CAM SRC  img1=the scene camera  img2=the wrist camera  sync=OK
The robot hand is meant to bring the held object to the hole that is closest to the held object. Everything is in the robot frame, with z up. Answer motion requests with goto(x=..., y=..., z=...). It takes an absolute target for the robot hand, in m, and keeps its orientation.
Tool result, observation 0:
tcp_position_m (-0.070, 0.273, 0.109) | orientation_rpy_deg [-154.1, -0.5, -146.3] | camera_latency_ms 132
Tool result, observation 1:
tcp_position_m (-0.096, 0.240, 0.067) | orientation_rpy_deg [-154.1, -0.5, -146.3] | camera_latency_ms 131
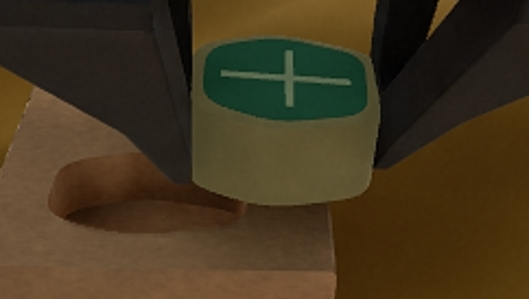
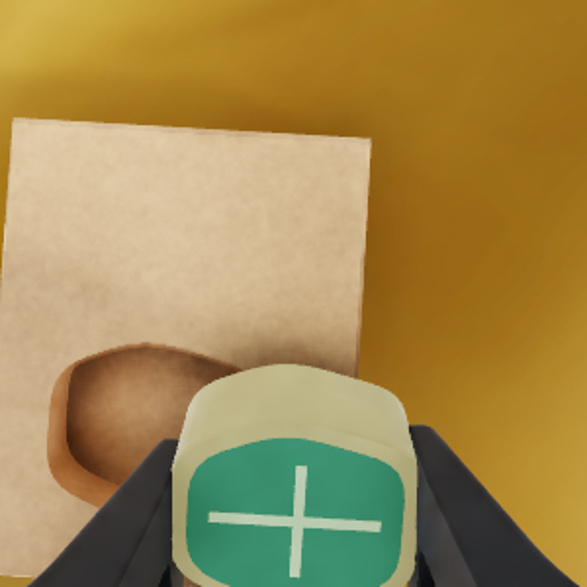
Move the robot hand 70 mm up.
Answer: goto(x=-0.096, y=0.240, z=0.137)
